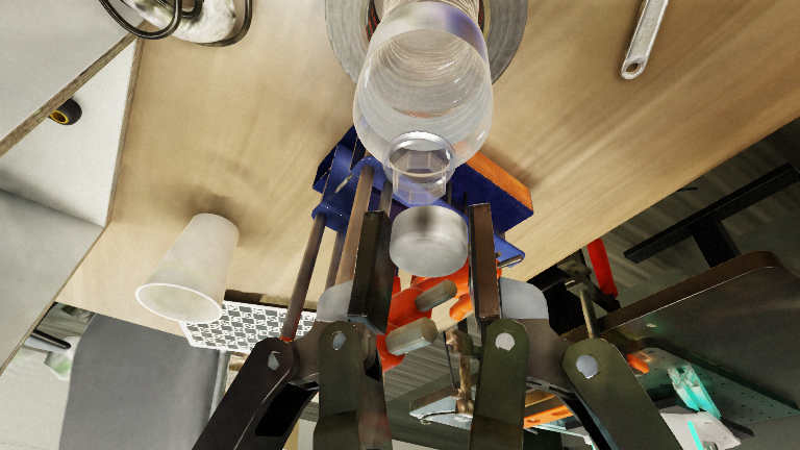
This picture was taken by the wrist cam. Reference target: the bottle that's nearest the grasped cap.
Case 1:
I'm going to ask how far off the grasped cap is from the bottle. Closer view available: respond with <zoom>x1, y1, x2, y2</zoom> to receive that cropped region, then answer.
<zoom>370, 90, 550, 270</zoom>
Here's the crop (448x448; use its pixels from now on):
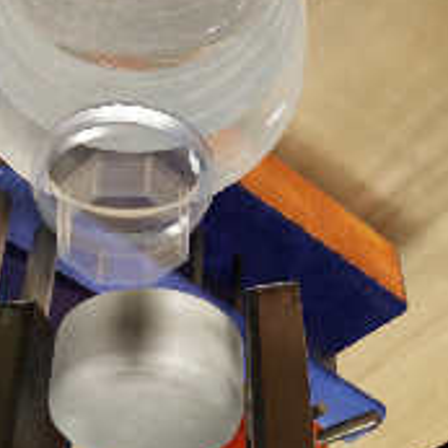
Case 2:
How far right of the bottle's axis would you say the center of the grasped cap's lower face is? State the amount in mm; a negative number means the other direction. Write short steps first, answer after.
Leading end at [148, 349], bottle at [123, 240]
Gap along the axis ≈ 22.4 mm
Pushed straight on, it lands at [150, 239]
Its miss has a component of 27.4 px right
Scale that way ≈ 6.47 px/mm
Offset = 27.4 / 6.47 = 4.2 mm
=> 4.2
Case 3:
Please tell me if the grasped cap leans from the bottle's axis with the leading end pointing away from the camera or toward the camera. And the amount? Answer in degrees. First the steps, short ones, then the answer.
If it were straight, the grasped cap would be seen about 49° from end-on
It's seen about 53° from end-on
Its back end leans 53 - 49 = 4° away from the camera, so its leading end points toward the camera
=> toward, 4 deg
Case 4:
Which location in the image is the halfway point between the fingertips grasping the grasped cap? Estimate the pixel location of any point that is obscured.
[146, 321]
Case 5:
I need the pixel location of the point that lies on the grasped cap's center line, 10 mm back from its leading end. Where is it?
[144, 410]
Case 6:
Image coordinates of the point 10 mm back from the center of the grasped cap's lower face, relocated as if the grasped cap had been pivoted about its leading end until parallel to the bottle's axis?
[147, 407]
